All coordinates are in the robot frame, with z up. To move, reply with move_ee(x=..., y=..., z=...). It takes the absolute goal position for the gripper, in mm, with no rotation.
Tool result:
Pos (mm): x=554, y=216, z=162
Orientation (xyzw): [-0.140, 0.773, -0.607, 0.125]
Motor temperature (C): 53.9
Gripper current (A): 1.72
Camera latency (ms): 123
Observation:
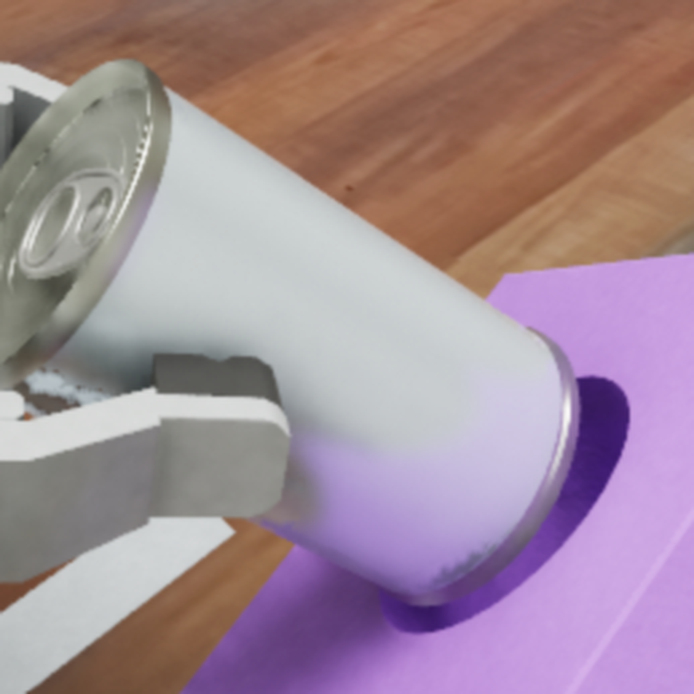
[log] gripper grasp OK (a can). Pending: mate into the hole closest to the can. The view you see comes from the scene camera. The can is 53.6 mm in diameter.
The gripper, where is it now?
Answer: x=554, y=216, z=162
